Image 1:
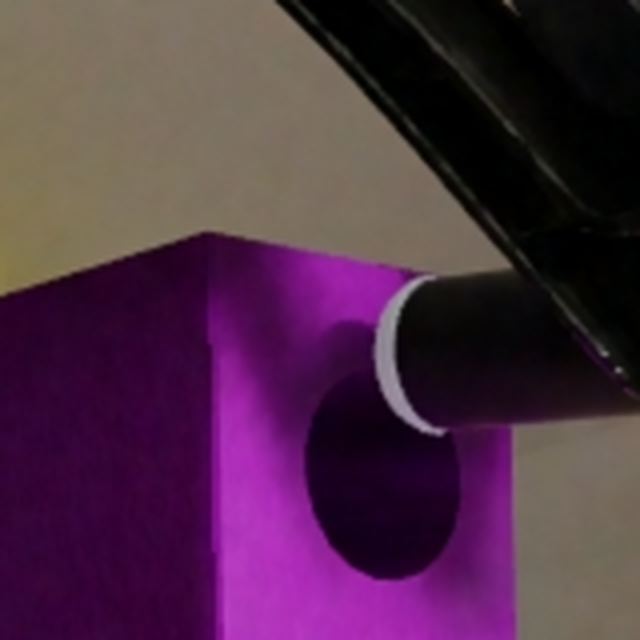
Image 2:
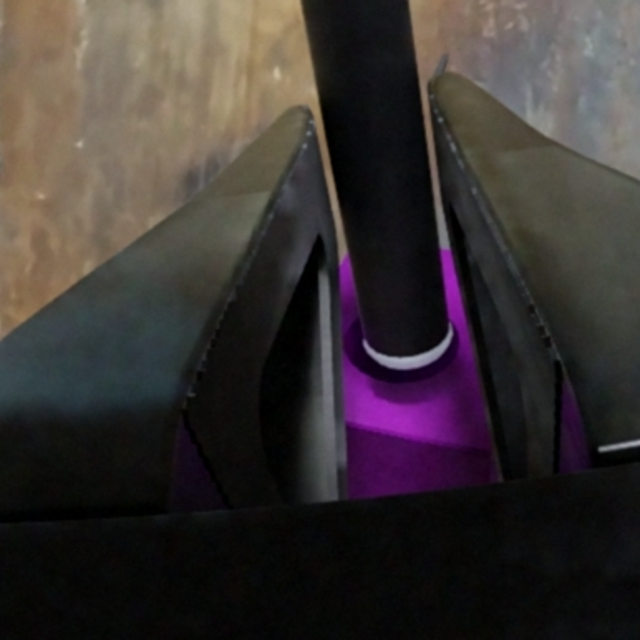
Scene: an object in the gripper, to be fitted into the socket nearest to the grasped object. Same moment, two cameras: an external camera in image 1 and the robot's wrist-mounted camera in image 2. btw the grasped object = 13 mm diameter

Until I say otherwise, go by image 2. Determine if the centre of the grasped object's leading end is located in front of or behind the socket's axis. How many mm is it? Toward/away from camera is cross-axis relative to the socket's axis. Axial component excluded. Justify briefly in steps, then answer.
Image 2: leading end at [409, 348], socket at [401, 340]
Image 1: leading end at [410, 358], socket at [385, 475]
Let g be the gap along the axis, d the offset away from image 2's camera, and s the offset to the right in image 2
s ≈ 1.2 mm
In image 2 it looks -1.1 mm out along the axis: 0.72 g + 0.7 d = -1.1
In image 1 it looks -9.4 mm across the axis (down is positive): 0.99 d + 0.1 s = -9.4
Solving: g = 7.8 mm, d = -9.6 mm
So: In front, 9.6 mm
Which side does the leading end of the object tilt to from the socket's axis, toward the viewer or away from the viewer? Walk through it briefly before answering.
If it were straight, the object would be seen about 45° from end-on
It's seen about 51° from end-on
Its rear end leans 51 - 45 = 6° away from the viewer, so its leading end points toward the viewer
So: Toward
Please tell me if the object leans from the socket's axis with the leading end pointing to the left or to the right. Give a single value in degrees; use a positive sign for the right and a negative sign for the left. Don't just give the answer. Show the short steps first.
Leading end at [409, 348]
50 mm back along its center line: [358, 24]
If it were straight, that would be at [400, 34]
The difference has a component of 42.4 px to the left
At about 8.56 px/mm, that's 42.4 / 8.56 = 5.0 mm
Its rear end leans asin(5.0 / 50) = 6° that way, so its leading end points to the right
So: 6
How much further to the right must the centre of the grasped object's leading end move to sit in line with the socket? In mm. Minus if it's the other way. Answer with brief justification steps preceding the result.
Leading end at [409, 348], socket at [401, 340]
Gap along the axis ≈ 7.7 mm
Pushed straight in, it lands at [410, 383]
Its miss has a component of 7.5 px to the right
Scale that way ≈ 6.28 px/mm
Offset = 7.5 / 6.28 = 1.2 mm
So: -1.2
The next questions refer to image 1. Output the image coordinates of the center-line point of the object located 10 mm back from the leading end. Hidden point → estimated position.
[503, 348]
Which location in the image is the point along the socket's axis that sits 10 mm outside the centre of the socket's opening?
[464, 461]
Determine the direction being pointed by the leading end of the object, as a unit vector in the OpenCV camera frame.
[-0.76, -0.03, 0.65]
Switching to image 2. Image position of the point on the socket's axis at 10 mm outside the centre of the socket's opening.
[400, 294]
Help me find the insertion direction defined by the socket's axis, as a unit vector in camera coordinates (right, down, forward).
[0.02, 0.75, 0.66]
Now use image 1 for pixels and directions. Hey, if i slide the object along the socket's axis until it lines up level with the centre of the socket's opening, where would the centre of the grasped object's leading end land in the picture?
[349, 371]
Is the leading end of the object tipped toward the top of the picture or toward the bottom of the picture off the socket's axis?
Up
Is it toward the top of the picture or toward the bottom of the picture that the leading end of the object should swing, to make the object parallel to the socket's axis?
Down
